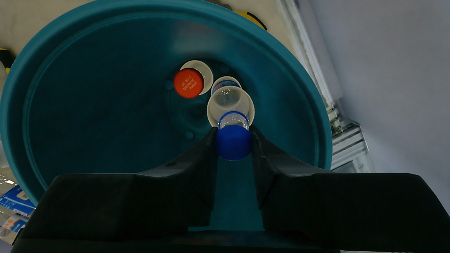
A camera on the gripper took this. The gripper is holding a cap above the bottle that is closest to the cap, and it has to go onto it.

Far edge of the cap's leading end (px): [236, 150]
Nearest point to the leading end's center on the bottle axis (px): [236, 138]
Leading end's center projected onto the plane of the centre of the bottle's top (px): [232, 131]
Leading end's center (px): [233, 138]
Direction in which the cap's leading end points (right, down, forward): [0.02, -0.63, 0.77]
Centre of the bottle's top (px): [234, 131]
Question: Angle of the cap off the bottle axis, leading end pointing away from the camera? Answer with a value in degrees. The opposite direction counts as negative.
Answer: -16
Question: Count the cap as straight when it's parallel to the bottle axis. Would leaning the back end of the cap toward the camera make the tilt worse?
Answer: No
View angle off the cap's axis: 44°
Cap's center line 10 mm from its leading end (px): [233, 147]
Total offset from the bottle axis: 2.3 mm
